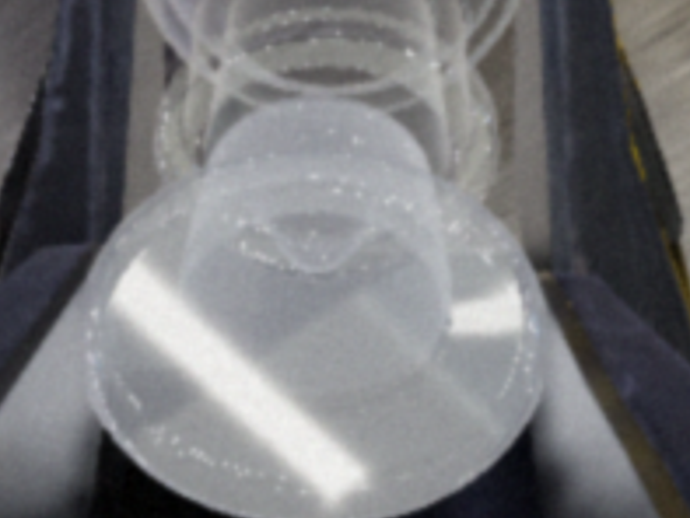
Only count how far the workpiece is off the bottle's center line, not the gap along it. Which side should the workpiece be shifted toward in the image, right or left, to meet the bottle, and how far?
Right, 0.7 mm
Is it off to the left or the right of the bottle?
left
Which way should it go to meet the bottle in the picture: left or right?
Right
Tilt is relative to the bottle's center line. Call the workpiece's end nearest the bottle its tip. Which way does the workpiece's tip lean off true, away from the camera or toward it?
Away
